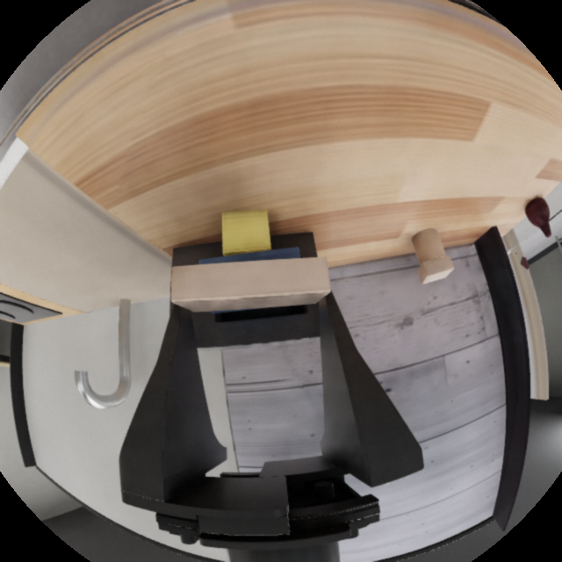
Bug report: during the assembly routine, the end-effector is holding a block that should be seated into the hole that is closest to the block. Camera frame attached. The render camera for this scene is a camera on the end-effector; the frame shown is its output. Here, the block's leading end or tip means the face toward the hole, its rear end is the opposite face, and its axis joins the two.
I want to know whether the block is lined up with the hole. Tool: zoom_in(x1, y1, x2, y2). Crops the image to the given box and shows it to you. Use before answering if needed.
zoom_in(140, 220, 360, 440)
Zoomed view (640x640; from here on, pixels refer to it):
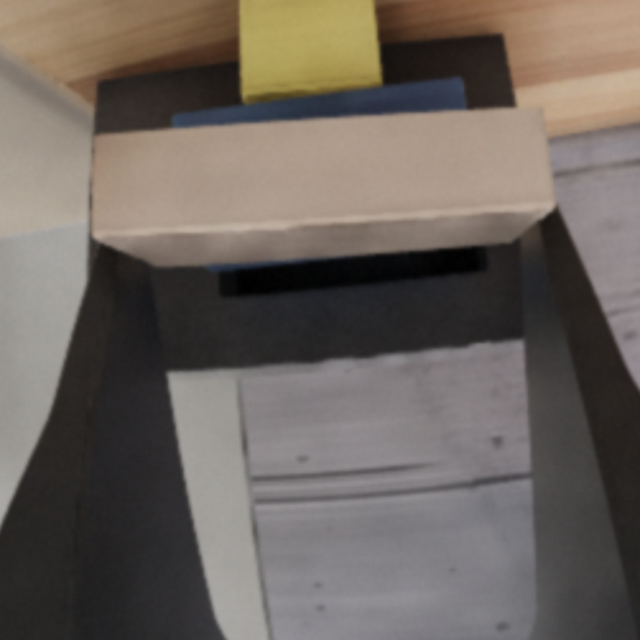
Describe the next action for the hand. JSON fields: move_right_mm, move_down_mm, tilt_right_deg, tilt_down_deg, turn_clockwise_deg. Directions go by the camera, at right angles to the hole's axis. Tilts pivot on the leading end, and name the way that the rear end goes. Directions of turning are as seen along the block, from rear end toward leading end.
{"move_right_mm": -0.5, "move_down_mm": -3.3, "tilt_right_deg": -3, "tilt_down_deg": -5, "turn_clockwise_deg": -1}
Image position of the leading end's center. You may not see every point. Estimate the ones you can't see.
(329, 215)
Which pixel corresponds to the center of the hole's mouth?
(349, 252)
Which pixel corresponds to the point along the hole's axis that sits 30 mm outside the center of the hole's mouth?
(335, 215)
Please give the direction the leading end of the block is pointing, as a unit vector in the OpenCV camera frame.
[-0.06, 0.25, 0.97]
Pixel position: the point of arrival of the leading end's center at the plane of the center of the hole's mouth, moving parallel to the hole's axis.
(351, 267)
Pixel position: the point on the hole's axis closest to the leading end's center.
(327, 196)
